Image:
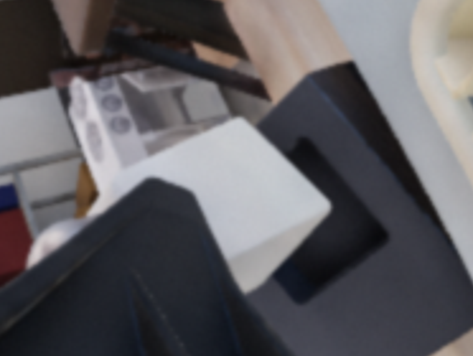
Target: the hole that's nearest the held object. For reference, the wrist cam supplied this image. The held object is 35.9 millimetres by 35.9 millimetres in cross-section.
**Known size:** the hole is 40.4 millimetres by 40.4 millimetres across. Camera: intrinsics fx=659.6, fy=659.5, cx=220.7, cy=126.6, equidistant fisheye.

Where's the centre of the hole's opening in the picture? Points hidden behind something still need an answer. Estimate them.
(301, 224)
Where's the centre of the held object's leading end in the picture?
(249, 203)
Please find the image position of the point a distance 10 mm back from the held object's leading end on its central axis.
(232, 212)
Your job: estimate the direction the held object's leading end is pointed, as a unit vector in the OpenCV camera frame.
[0.50, -0.14, 0.86]
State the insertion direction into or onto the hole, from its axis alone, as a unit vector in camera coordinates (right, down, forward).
[0.49, -0.19, 0.85]
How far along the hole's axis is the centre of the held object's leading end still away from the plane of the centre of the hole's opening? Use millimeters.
19 mm
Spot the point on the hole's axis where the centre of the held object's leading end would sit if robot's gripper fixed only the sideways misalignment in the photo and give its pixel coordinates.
(275, 245)
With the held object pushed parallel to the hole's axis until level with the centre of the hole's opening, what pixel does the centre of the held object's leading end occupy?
(277, 185)
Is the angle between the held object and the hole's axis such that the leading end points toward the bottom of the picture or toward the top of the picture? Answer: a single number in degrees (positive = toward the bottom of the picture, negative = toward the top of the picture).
3
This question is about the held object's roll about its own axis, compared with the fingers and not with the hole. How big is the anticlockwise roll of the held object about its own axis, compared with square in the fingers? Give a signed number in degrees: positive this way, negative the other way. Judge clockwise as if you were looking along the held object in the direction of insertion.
7
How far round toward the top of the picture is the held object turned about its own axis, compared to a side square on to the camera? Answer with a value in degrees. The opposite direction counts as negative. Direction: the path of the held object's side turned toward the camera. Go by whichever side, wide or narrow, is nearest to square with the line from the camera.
19
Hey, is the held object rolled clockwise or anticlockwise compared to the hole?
Anticlockwise
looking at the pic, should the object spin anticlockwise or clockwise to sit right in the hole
clockwise
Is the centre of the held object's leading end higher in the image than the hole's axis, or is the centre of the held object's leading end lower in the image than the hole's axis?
Higher
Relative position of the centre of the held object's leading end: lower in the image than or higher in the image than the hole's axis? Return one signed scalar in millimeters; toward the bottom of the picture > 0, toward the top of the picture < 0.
-11
